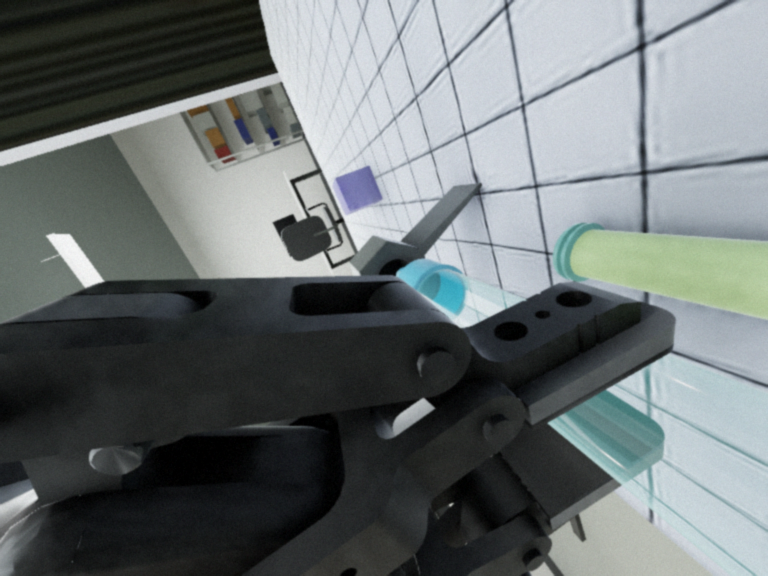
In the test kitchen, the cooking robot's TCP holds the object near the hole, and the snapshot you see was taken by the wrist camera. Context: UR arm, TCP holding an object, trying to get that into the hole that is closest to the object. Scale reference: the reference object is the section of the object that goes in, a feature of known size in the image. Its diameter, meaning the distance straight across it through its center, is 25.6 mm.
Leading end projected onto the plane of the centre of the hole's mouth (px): [401, 273]
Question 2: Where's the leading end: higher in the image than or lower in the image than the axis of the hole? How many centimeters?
Higher, 0.33 cm
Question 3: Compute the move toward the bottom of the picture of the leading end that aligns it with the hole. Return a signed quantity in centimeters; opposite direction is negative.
0.33
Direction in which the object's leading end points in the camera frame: [-0.33, -0.27, 0.90]
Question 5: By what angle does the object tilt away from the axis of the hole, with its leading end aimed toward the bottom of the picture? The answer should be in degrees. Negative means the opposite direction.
1
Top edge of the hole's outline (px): [397, 259]
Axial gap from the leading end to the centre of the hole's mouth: 0.41 cm
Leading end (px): [403, 275]
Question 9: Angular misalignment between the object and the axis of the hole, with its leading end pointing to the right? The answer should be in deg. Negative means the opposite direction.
-1
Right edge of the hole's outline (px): [415, 277]
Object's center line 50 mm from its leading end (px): [443, 298]
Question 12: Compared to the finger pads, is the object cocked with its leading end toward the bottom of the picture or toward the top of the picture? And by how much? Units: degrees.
0 degrees
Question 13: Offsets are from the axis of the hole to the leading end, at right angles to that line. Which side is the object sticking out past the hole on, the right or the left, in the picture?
right
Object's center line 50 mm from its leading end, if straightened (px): [441, 299]
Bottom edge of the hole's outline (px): [396, 298]
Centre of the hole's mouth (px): [397, 279]
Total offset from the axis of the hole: 0.45 cm
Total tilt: 1 degree
